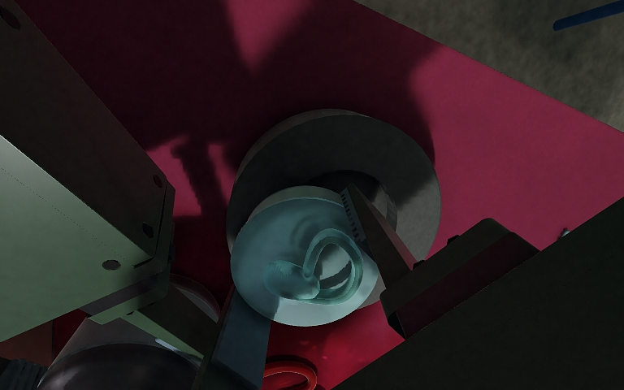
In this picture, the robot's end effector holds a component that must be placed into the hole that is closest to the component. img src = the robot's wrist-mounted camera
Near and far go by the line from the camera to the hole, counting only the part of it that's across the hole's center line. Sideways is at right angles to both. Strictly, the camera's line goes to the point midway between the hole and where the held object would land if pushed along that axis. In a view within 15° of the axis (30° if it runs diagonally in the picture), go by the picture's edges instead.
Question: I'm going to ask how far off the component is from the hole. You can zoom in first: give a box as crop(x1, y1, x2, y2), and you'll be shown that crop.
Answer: crop(140, 60, 470, 390)
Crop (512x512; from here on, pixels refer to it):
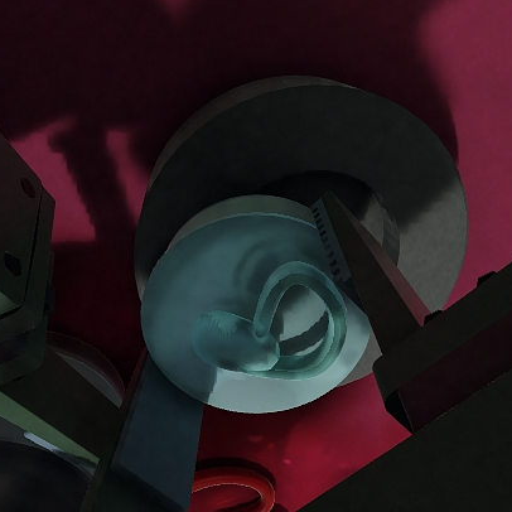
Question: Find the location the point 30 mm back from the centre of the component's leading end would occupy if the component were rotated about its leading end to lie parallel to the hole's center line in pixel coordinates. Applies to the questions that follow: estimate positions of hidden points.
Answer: (272, 339)
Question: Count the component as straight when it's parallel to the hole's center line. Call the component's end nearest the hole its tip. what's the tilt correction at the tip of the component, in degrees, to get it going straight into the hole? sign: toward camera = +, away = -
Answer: +3°
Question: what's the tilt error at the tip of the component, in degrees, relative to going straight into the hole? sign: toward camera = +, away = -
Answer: -3°
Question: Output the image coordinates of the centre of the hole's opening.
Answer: (310, 260)
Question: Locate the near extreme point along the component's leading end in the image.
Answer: (221, 199)
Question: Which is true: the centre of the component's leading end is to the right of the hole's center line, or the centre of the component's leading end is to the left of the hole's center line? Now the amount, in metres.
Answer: Left, 0.0198 m
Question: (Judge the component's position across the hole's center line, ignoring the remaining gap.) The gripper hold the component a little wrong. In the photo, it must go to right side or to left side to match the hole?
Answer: Right side
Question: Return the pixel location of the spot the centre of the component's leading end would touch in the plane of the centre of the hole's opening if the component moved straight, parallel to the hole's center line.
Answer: (254, 274)
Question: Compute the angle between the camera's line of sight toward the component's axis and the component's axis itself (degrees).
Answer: 30°
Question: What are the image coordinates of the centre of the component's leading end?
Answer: (257, 284)
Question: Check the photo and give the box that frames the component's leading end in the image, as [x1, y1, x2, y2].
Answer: [161, 193, 352, 362]
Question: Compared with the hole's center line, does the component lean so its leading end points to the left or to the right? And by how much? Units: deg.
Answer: Right, 7°
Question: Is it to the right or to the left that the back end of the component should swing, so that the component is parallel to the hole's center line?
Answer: Right
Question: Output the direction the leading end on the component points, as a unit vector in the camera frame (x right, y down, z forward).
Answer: [-0.02, -0.35, 0.94]
